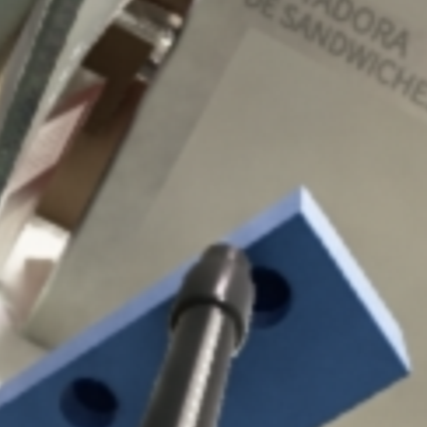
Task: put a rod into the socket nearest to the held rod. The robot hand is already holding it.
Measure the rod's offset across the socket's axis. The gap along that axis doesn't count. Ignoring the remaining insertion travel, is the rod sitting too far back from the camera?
No.
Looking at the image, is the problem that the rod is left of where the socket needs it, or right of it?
It's left of it.
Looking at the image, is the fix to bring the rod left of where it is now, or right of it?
The fix is to bring it right.
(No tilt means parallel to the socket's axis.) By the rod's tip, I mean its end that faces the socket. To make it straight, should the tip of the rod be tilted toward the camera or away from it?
The tip should be tilted 7.2° away from the camera.
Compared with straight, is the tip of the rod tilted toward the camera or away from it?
The tip is tilted 7.2° toward the camera.
